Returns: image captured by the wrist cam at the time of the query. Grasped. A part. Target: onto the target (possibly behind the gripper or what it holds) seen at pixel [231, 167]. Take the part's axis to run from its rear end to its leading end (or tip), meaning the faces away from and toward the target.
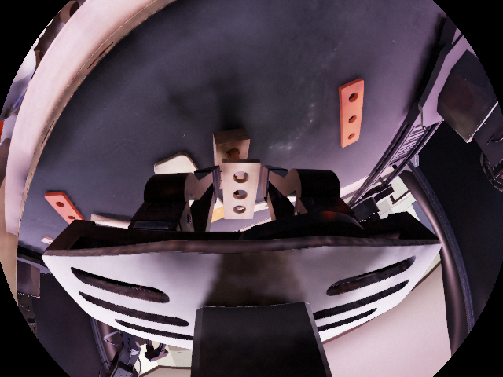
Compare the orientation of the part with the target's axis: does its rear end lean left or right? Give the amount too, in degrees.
Left, 11.0°
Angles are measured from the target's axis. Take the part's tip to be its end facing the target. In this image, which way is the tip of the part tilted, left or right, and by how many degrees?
Right, 11.0 degrees
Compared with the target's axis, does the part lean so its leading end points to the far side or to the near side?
Far side
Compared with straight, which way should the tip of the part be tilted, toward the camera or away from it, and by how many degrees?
Toward the camera, 18.1°
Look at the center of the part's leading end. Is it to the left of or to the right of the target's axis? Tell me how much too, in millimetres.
0.0 mm
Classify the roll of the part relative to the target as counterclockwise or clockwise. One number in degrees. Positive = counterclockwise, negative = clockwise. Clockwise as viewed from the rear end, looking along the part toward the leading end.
-0.5
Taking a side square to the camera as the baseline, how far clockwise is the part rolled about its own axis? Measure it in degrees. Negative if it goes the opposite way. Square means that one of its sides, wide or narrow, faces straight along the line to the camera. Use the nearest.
4.0
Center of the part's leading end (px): (239,191)
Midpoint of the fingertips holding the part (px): (240,175)
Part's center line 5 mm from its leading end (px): (239,195)
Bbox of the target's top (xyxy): [215, 138, 250, 189]
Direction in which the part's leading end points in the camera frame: [-0.08, -0.70, 0.71]
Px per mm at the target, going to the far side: 0.6
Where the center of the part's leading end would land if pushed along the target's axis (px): (231,168)
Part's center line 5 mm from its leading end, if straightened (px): (241,196)
